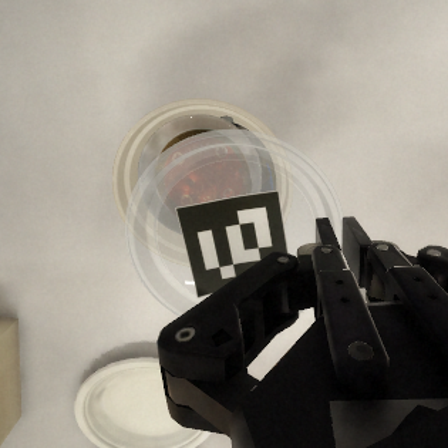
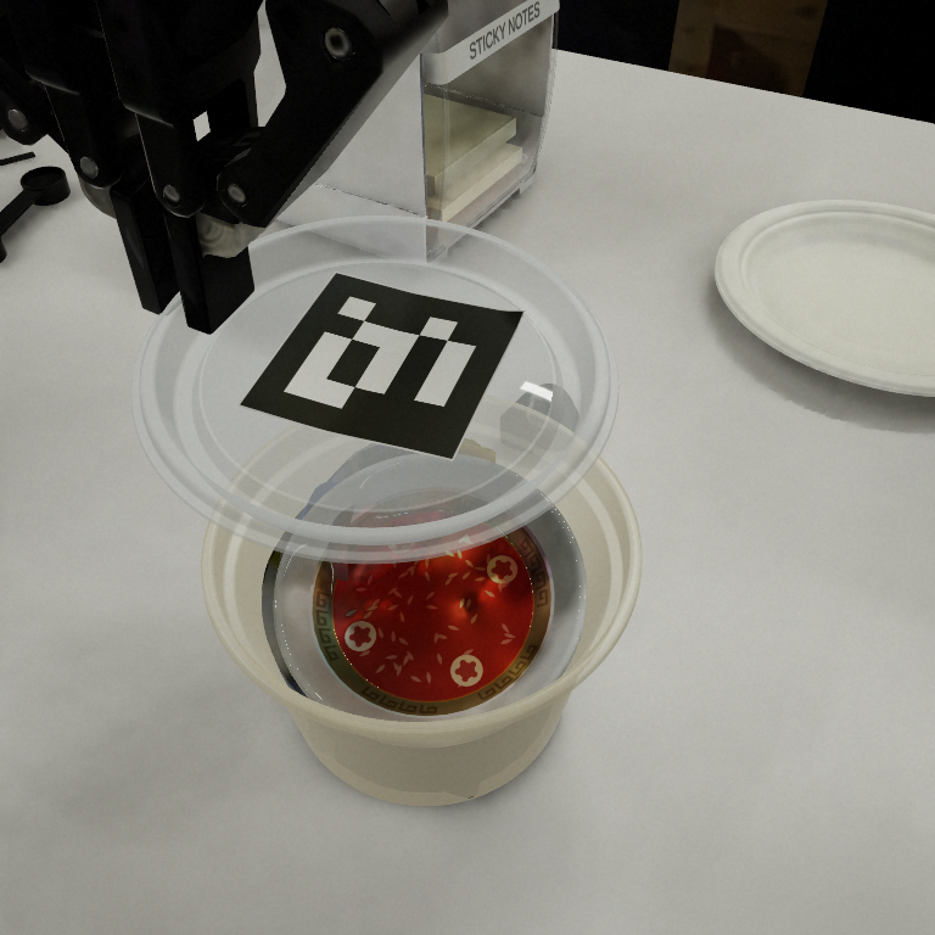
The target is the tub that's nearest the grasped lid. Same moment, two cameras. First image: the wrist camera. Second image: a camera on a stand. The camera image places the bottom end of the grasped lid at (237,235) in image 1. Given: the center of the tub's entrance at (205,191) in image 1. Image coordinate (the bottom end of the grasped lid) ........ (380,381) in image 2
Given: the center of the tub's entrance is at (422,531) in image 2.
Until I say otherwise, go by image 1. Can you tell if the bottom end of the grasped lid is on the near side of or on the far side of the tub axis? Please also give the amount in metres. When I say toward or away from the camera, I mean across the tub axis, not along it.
0.0102 m to the far side
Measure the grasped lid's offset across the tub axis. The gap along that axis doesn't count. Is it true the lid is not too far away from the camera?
No
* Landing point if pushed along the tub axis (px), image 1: (239,215)
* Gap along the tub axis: 0.0298 m
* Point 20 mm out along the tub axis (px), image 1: (200,202)
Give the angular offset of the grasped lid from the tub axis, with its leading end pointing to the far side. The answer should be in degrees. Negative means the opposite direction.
1
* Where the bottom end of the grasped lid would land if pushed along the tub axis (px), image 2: (387,461)
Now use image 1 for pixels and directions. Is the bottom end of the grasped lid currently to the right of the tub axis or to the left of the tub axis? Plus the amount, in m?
0.0256 m right
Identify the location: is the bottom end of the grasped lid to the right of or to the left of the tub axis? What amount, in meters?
0.0256 m right
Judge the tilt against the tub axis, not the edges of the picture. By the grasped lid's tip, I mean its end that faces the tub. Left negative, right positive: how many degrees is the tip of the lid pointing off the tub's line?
4°
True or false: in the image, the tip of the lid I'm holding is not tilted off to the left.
True
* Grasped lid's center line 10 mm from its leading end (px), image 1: (235,243)
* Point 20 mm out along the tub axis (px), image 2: (420,479)
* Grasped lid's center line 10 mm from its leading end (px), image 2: (379,353)
